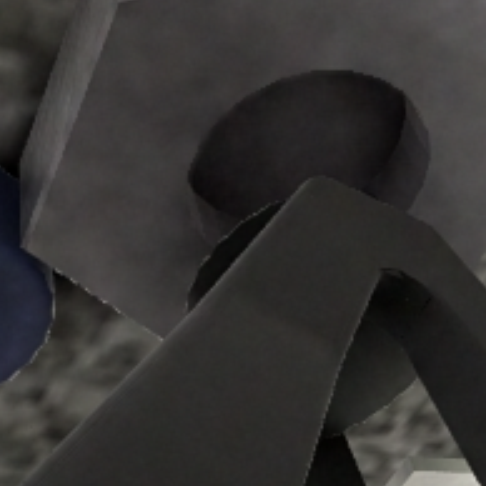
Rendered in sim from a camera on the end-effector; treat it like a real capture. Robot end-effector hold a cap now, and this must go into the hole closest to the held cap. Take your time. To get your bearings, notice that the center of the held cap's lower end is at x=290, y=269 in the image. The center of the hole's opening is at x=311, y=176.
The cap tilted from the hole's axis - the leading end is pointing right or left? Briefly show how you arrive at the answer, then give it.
Leading end at x=290, y=269
10 mm back along its center line: x=333, y=344
If it were straight, that would be at x=314, y=343
The difference has a component of 16.7 px right
At about 10.16 px/mm, that's 16.7 / 10.16 = 1.6 mm
Its tail end leans asin(1.6 / 10) = 9° that way, so its leading end points left
Final answer: Left

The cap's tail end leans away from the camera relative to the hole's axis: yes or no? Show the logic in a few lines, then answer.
If it were straight, the cap would be seen about 48° from end-on
It's seen about 57° from end-on
Its tail end leans 57 - 48 = 9° away from the camera, so its leading end points towards the camera
Final answer: Yes

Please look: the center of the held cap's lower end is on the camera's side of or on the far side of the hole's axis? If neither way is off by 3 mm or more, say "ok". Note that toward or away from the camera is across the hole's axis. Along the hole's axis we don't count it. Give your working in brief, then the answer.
Leading end at x=290, y=269, hole at x=311, y=176
Gap along the axis ≈ 3.6 mm
Pushed straight in, it lands at x=283, y=245
Its miss has a component of 55.1 px away from the camera
Scale that way ≈ 6.73 px/mm
Offset = 55.1 / 6.73 = 8.2 mm
Final answer: Far side

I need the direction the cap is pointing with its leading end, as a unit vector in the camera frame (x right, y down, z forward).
[-0.42, -0.57, 0.71]
